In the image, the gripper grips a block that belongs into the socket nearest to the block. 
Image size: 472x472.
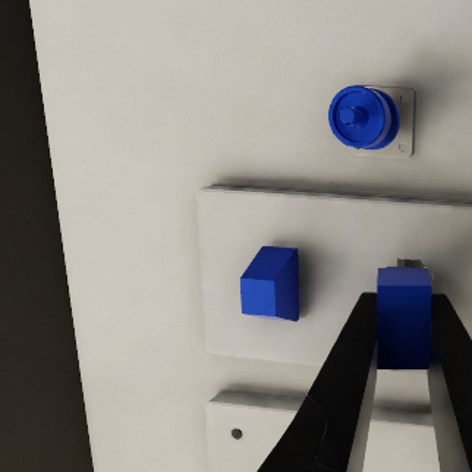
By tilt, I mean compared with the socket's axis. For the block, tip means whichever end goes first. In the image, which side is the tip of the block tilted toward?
Left
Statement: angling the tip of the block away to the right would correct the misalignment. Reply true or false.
true
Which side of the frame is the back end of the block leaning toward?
Right
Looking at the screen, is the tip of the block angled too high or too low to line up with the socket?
Too high
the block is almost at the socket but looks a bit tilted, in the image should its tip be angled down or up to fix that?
its tip should be angled down.
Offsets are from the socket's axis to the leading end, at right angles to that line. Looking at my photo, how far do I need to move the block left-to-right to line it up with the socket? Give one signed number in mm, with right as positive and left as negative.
+3.0 mm
